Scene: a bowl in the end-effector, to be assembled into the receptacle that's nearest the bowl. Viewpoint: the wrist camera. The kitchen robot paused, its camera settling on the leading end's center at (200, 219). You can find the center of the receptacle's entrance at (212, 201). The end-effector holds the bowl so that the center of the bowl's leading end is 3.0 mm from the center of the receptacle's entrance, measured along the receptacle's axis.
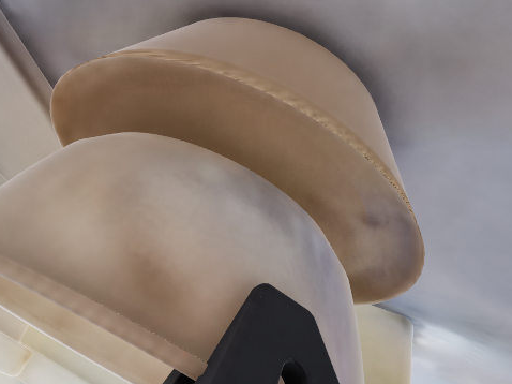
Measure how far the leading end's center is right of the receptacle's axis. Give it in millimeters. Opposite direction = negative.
-1.3

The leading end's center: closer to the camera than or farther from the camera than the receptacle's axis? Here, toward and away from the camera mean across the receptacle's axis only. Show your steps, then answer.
Leading end at (200, 219), receptacle at (212, 201)
Gap along the axis ≈ 3.0 mm
Pushed straight in, it lands at (203, 212)
Its miss has a component of 14.2 px farther from the camera
Scale that way ≈ 1.11 px/mm
Offset = 14.2 / 1.11 = 12.8 mm
Answer: farther

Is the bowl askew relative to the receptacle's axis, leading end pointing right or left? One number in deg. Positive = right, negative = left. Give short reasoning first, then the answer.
Leading end at (200, 219)
50 mm back along its center line: (137, 350)
If it were straight, that would be at (133, 348)
The difference has a component of 3.8 px right
At about 3.13 px/mm, that's 3.8 / 3.13 = 1.2 mm
Its back end leans asin(1.2 / 50) = 1° that way, so its leading end points left
Answer: -1
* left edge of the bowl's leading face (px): (85, 160)
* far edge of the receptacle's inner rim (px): (186, 253)
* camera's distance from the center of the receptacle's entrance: 15.8 cm
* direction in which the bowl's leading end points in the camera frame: [0.43, -0.74, 0.52]
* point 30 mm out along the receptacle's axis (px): (174, 276)
